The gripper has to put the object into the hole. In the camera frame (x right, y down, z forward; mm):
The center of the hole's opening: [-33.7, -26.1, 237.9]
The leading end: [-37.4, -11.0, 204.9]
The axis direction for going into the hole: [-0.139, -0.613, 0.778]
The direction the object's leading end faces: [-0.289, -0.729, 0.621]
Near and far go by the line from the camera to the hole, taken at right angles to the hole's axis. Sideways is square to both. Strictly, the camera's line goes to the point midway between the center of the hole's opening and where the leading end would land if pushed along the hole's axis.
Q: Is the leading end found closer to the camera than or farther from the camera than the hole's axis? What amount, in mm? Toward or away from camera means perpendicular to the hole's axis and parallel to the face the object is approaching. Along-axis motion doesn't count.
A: Closer, 8 mm
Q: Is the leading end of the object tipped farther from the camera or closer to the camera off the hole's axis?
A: Closer
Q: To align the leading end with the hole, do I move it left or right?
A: Right
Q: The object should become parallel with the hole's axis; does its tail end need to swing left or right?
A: Left
